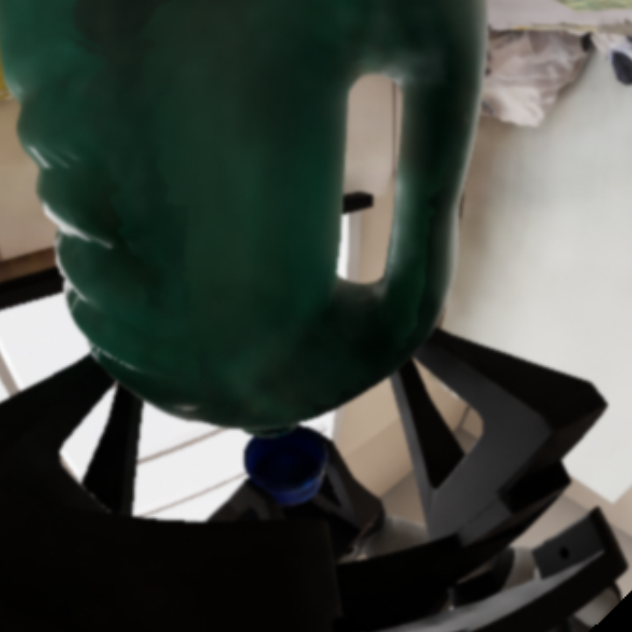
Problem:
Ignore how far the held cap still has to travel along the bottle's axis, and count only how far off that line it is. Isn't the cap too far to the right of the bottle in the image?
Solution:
Yes
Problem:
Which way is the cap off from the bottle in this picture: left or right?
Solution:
right
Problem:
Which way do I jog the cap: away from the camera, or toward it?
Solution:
away
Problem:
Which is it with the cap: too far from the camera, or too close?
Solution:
Too close to the camera, 4.9 mm.
